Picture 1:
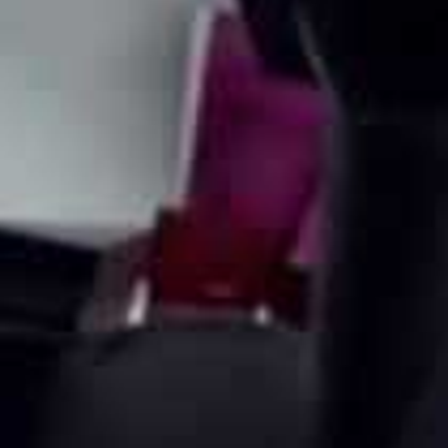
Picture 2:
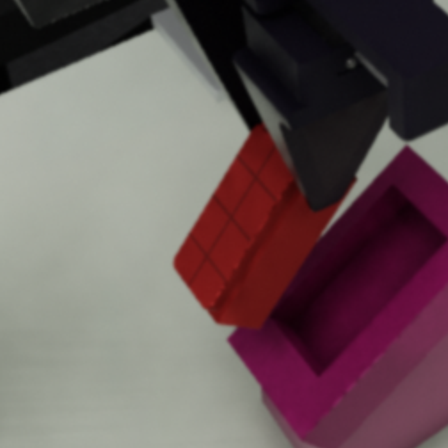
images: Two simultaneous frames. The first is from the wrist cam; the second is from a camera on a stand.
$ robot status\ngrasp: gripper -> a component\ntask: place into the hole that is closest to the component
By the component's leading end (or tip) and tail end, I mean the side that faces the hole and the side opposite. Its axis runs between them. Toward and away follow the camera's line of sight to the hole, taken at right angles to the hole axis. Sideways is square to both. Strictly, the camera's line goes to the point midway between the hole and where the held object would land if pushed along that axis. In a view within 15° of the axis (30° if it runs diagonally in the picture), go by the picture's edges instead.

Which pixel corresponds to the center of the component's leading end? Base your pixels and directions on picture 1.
x=205, y=261
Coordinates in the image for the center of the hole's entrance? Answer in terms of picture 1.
x=262, y=189
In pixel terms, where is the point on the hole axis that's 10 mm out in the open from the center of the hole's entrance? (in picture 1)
x=260, y=212
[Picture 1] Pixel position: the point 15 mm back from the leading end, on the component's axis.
x=198, y=309
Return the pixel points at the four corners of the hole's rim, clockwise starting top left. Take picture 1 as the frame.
x=225, y=99, x=341, y=121, x=291, y=259, x=199, y=243
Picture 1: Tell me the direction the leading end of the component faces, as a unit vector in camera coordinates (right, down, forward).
[0.13, -0.92, 0.38]
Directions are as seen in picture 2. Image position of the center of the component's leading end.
x=283, y=228
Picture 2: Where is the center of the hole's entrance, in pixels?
x=356, y=279
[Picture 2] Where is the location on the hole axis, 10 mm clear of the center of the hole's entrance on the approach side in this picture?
x=341, y=269
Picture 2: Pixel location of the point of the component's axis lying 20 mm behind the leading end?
x=240, y=219
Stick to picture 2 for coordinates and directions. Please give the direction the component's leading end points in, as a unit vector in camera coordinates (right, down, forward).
[0.66, 0.15, 0.73]
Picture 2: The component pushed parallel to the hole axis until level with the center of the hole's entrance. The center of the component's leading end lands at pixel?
x=330, y=258
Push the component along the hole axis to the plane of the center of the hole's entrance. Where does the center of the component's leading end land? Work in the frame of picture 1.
x=217, y=185
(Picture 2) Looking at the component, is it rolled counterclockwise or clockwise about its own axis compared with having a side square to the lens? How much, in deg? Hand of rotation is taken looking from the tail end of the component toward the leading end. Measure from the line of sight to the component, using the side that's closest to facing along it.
Clockwise, 29°
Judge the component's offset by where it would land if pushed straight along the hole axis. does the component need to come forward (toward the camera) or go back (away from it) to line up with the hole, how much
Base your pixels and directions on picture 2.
forward, 14.5 mm
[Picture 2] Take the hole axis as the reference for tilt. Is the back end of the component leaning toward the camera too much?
No
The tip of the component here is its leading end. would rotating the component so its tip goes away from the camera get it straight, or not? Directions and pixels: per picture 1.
yes
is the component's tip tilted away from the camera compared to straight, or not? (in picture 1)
no
